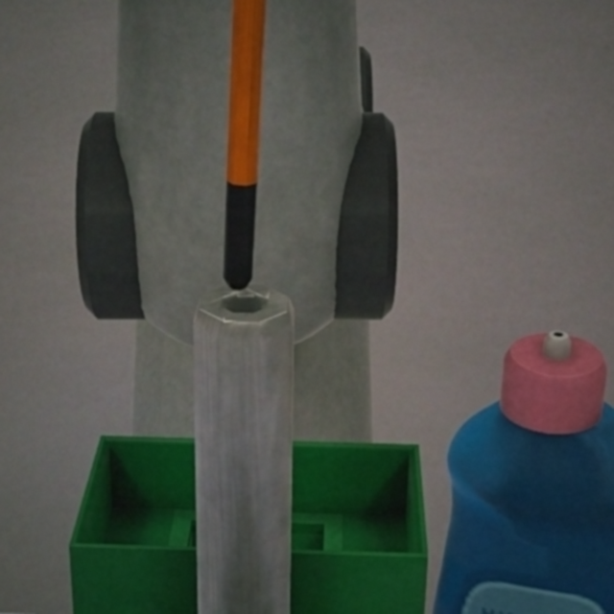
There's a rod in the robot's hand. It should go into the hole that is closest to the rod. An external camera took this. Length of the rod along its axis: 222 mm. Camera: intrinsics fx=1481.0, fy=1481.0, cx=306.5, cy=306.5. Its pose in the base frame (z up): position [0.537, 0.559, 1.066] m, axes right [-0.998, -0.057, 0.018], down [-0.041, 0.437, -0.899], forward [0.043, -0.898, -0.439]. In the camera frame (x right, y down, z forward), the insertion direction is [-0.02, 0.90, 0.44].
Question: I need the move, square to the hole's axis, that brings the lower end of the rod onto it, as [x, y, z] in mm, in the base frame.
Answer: [-1.8, 1.9, 0.0]
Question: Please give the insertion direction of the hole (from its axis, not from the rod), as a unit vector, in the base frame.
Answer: [0.00, 0.00, -1.00]
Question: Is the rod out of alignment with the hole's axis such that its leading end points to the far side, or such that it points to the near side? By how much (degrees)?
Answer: 1° to the near side
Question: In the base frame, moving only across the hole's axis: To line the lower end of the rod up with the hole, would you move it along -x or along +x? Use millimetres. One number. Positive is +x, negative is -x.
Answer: -1.8
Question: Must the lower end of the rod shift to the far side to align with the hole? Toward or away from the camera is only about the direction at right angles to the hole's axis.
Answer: No
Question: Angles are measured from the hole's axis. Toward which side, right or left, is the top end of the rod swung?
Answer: right
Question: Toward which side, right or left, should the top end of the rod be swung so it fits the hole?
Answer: left
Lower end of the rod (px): (237, 287)
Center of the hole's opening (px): (244, 302)
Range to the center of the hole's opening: 35.9 cm
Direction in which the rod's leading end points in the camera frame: [-0.06, 0.90, 0.43]
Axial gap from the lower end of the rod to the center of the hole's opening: 3.0 mm
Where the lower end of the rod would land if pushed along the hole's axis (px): (237, 298)
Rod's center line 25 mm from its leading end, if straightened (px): (237, 191)
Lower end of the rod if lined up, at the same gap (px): (244, 291)
